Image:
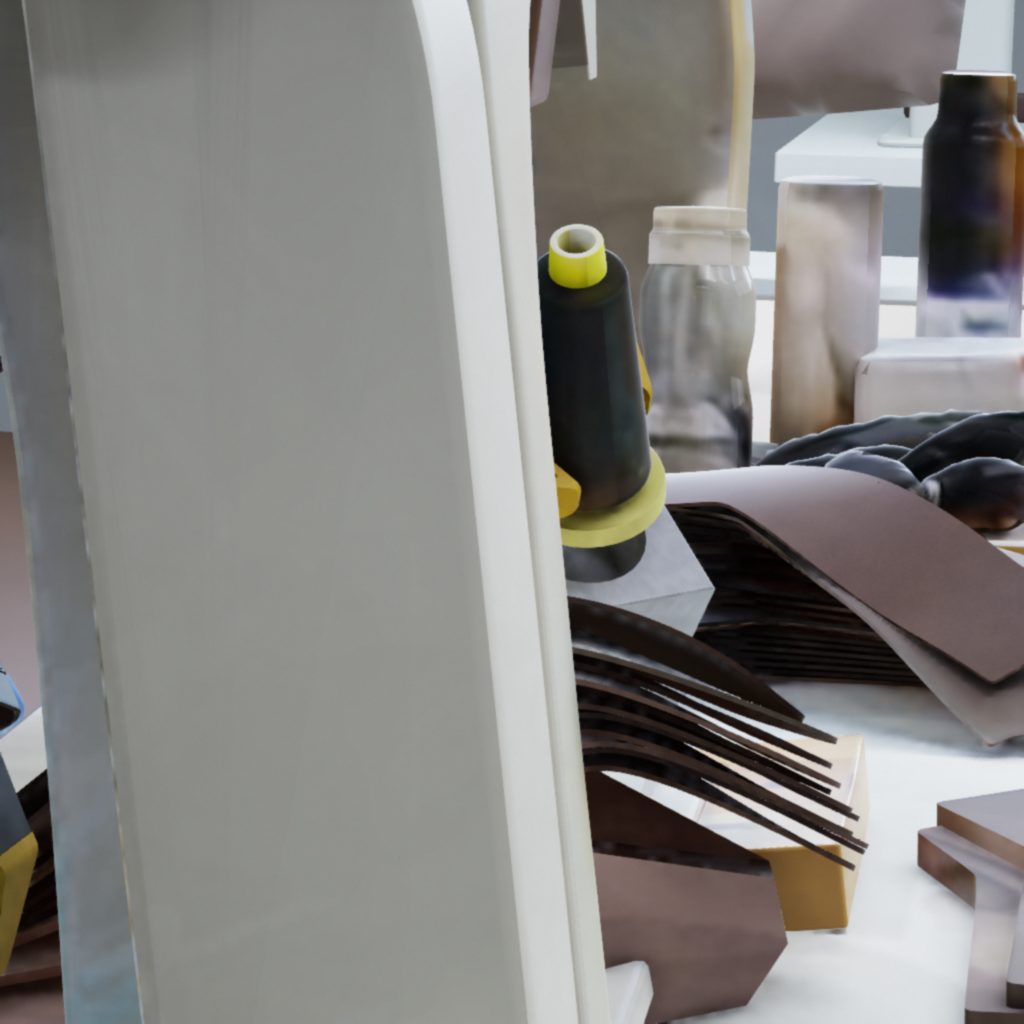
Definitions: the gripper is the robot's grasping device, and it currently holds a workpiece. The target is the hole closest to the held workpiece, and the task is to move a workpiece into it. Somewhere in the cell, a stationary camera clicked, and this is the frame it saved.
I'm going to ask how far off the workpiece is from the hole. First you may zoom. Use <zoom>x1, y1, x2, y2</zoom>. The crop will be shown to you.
<zoom>360, 180, 940, 760</zoom>
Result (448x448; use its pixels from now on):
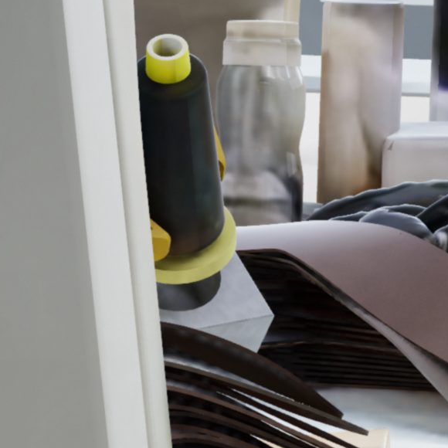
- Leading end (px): (177, 242)
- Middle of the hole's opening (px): (163, 265)
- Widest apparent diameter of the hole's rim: 119 px
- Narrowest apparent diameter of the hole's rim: 82 px
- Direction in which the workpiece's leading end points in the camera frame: [0.05, 0.73, 0.69]
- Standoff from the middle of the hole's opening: 16.2 mm
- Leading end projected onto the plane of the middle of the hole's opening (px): (167, 264)
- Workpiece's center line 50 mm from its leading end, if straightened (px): (206, 175)
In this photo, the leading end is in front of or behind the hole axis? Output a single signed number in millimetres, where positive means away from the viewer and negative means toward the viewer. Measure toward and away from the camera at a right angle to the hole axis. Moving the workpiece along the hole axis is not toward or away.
+2.2
